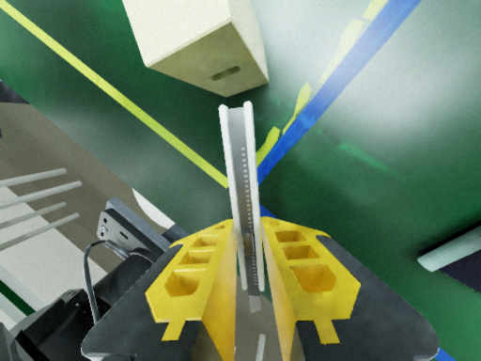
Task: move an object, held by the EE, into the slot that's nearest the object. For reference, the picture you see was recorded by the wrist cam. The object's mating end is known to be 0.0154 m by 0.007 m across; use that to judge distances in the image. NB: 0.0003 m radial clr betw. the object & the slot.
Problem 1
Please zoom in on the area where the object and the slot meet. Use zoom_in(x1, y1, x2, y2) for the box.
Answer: zoom_in(170, 0, 390, 220)
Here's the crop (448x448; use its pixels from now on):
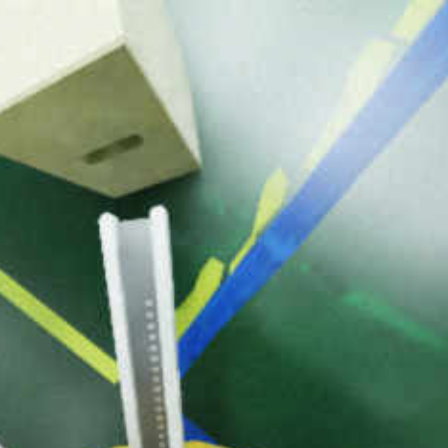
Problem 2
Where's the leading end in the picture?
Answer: (133, 211)
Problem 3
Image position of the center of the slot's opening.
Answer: (112, 150)
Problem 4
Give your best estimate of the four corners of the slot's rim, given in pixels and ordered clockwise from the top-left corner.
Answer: (77, 158), (136, 132), (146, 143), (91, 165)
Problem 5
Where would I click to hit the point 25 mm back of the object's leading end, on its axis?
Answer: (144, 320)
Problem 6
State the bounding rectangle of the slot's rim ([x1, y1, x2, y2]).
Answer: [77, 132, 146, 165]
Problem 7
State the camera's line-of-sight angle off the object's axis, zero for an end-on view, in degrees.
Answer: 81
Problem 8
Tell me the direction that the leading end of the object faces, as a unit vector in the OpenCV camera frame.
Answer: [-0.10, -0.95, -0.31]
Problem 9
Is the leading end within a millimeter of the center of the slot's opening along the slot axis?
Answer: no
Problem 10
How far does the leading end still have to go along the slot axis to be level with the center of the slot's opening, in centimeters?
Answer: 1.66 cm
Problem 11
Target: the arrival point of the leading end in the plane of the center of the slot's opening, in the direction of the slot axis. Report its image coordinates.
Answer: (115, 127)
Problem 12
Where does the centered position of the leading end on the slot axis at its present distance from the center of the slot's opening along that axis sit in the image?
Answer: (127, 221)
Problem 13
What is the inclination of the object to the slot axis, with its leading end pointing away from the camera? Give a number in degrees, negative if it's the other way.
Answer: -1
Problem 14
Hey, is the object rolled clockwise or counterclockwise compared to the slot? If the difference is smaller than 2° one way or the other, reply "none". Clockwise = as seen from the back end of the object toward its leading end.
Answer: clockwise
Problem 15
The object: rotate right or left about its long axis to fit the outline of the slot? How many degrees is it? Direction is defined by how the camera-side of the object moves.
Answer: 10° left
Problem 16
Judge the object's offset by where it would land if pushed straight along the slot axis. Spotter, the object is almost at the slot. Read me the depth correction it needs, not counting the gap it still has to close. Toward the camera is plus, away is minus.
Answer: -11.4 mm
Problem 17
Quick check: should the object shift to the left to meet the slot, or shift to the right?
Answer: It should shift to the left.
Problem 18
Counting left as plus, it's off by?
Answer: -1.8 mm
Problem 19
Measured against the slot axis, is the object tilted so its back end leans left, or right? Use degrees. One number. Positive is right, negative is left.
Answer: -7
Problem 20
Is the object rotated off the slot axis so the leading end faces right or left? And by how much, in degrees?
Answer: 7° right
